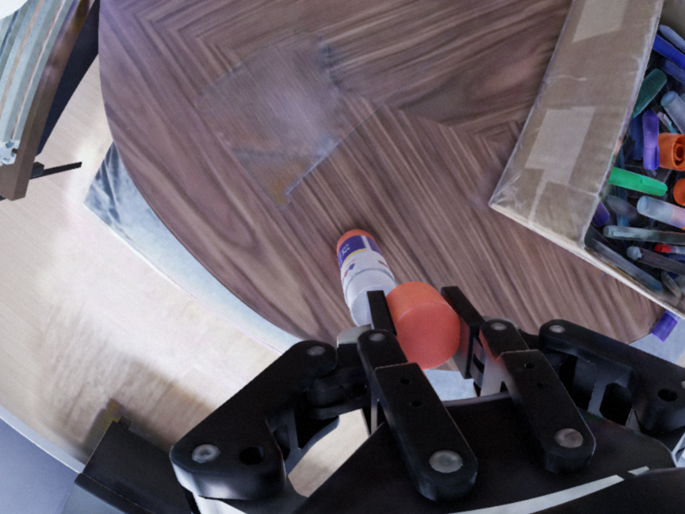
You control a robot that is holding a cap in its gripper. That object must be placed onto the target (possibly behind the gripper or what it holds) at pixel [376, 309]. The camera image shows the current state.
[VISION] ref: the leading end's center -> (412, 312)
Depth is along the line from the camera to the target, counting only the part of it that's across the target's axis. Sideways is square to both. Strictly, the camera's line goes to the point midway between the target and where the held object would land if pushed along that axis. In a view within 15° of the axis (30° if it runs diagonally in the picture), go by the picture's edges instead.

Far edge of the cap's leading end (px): (423, 339)
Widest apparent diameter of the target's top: 53 px
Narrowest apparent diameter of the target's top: 47 px
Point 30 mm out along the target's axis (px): (387, 341)
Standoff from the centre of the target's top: 18.5 mm
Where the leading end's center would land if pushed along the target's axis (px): (403, 295)
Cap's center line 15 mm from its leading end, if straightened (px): (421, 329)
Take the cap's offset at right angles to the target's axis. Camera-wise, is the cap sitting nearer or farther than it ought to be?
nearer
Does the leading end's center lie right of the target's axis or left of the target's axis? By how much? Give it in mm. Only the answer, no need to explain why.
13.4 mm right
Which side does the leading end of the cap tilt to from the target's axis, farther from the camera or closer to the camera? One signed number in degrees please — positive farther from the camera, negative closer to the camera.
4
